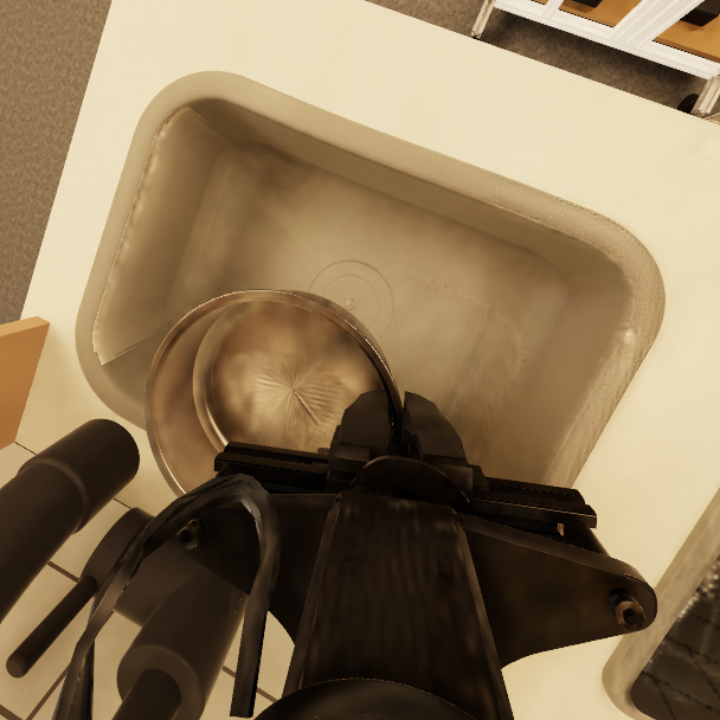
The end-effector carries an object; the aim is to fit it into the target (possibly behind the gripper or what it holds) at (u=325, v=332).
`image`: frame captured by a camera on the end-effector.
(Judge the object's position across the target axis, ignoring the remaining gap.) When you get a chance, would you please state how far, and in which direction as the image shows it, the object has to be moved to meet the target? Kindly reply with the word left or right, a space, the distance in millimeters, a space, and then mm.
right 12.7 mm

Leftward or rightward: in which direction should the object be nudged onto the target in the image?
Rightward

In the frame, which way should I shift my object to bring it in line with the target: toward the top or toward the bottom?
top

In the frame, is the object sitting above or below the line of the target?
Below
